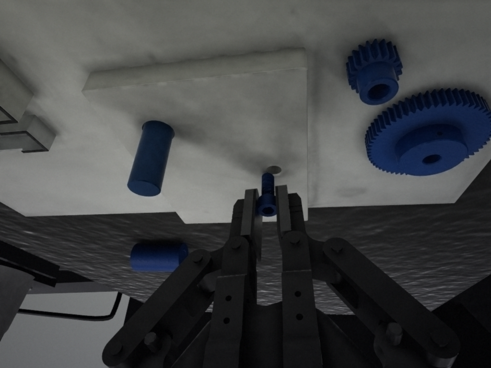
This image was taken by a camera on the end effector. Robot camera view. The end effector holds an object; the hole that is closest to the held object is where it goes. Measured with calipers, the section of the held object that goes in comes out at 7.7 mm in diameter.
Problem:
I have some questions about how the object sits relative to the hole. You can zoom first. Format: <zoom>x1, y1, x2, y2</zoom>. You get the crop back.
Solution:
<zoom>210, 140, 310, 240</zoom>
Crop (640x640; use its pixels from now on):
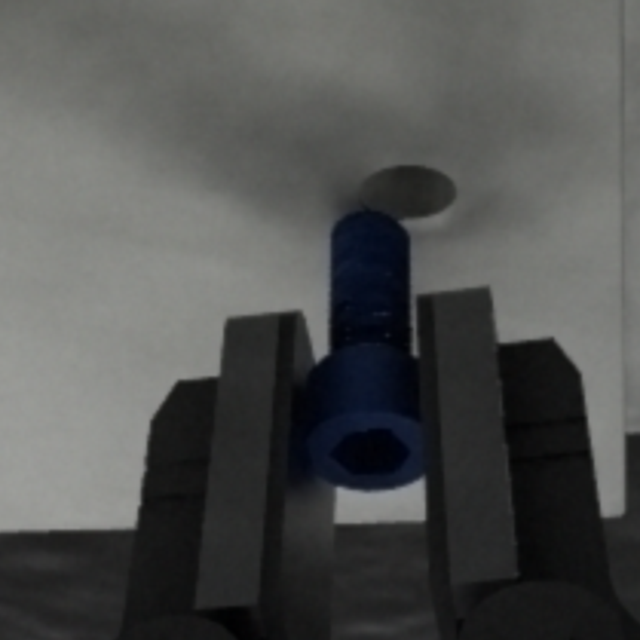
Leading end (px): [370, 236]
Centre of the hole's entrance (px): [408, 194]
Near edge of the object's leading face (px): [369, 208]
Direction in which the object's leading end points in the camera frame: [0.04, -0.74, 0.67]
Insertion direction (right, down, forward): [0.05, -0.85, 0.52]
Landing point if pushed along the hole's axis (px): [370, 216]
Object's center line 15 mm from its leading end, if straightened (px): [367, 371]
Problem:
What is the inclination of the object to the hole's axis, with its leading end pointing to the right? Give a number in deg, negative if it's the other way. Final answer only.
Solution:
-1
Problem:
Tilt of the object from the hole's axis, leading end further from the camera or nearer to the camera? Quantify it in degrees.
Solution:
11° further
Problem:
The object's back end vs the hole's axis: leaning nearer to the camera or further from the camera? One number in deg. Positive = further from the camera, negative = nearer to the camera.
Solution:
-11
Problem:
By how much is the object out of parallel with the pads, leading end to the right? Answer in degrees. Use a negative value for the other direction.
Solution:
+1
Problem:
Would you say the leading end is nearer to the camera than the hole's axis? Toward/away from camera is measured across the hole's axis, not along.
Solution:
No
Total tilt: 11°
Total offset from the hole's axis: 5 mm
